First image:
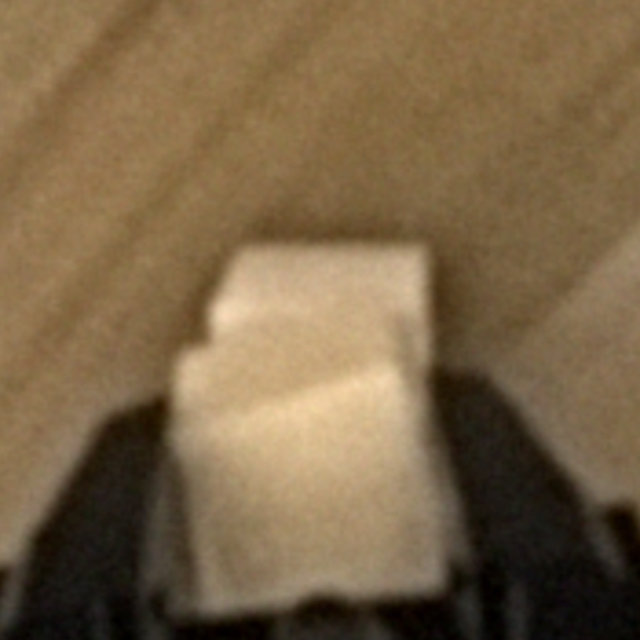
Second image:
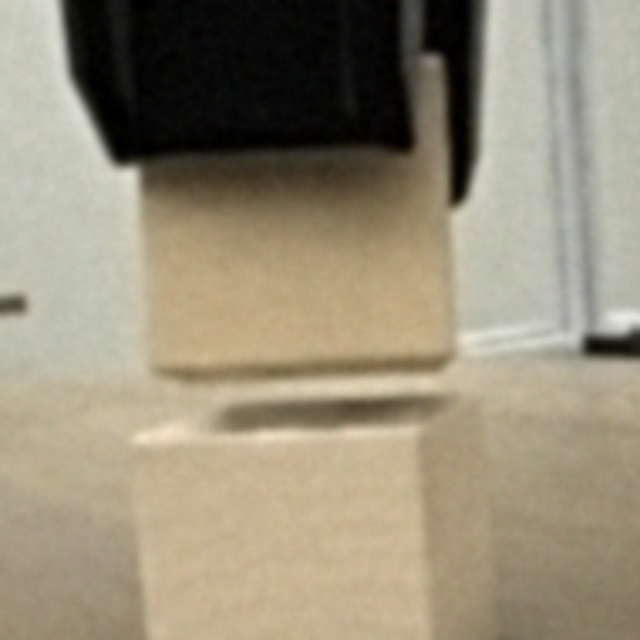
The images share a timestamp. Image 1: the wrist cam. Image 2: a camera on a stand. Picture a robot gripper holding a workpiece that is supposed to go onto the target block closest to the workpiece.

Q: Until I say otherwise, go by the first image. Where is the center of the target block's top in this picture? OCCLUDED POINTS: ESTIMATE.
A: (317, 404)

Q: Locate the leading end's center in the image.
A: (312, 414)

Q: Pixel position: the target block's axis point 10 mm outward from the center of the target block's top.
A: (309, 434)

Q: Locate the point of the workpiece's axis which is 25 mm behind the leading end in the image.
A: (318, 494)

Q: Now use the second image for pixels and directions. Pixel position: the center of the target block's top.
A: (317, 412)

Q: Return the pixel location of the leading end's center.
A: (310, 373)

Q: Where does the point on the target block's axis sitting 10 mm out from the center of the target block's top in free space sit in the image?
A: (309, 313)

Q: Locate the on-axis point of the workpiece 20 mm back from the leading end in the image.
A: (300, 174)

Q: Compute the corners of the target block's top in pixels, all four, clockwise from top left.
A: (124, 438), (235, 401), (482, 390), (420, 426)

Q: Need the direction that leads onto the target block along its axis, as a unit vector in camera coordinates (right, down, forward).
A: [0.06, 0.99, 0.11]

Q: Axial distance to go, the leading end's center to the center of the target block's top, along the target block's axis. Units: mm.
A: 4.0 mm

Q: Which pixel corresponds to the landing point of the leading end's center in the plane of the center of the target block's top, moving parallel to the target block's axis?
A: (314, 413)

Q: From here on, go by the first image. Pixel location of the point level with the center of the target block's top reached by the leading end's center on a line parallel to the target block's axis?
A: (315, 402)

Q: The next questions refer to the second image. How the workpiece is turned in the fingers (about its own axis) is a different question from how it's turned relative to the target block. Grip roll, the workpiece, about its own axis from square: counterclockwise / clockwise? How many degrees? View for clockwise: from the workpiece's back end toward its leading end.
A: Counterclockwise, 12.0 degrees

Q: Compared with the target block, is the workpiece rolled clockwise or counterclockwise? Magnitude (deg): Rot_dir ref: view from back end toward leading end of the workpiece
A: Counterclockwise, 15.9 degrees

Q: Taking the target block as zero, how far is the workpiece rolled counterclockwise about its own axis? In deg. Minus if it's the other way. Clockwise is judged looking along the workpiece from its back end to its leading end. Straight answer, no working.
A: +15.9

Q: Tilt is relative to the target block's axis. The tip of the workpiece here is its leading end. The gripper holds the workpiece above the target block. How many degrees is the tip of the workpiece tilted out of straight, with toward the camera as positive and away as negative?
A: +7.4°

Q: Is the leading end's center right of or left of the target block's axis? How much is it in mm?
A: Left, 0.3 mm

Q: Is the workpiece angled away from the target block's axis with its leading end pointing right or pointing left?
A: Left

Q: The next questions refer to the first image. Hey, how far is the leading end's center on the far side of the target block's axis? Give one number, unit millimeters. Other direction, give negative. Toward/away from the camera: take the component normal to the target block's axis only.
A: -0.2

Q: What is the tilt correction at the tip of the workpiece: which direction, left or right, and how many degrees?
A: Right, 7.1°
